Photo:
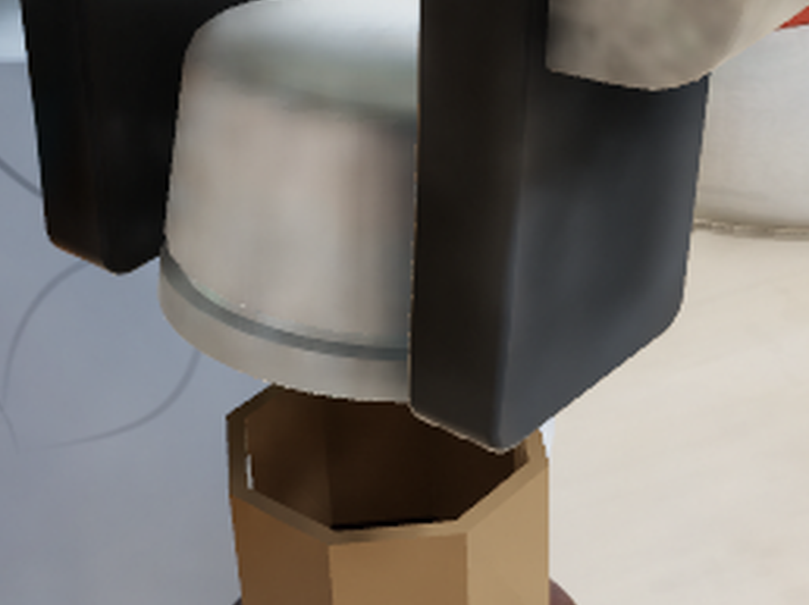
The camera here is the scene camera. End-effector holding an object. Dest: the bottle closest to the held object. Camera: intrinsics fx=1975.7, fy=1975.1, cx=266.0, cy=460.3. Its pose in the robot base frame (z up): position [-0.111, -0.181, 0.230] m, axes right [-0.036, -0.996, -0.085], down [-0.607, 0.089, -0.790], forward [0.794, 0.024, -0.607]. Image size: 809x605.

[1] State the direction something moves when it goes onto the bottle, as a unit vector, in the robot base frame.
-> [0.00, 0.00, -1.00]
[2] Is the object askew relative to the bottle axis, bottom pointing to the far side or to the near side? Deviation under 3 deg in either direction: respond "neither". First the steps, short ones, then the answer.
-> If it were straight, the object would be seen about 57° from end-on
It's seen about 65° from end-on
Its top leans 65 - 57 = 8° to the far side, so its bottom points to the near side
=> near side
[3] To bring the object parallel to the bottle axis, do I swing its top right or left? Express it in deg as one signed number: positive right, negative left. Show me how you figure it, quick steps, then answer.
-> Bottom at (366, 305)
10 mm back along its center line: (379, 175)
If it were straight, that would be at (358, 184)
The difference has a component of 21.6 px right
At about 14.46 px/mm, that's 21.6 / 14.46 = 1.5 mm
Its top leans asin(1.5 / 10) = 9° that way, so its bottom points left
=> -9
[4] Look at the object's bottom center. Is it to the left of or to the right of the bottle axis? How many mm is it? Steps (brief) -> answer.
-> Bottom at (366, 305), bottle at (382, 439)
Gap along the axis ≈ 9.0 mm
Pushed straight on, it lands at (372, 406)
Its miss has a component of 8.0 px left
Scale that way ≈ 13.53 px/mm
Offset = 8.0 / 13.53 = 0.6 mm
=> 0.6 mm left
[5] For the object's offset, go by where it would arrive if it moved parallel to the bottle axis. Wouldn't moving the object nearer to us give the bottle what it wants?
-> Yes
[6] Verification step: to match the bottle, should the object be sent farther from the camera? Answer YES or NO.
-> NO
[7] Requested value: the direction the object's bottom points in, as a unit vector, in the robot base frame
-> [-0.13, 0.16, -0.98]
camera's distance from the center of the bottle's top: 14.5 cm
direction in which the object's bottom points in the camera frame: [-0.07, 0.87, 0.50]
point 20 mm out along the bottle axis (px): (368, 201)
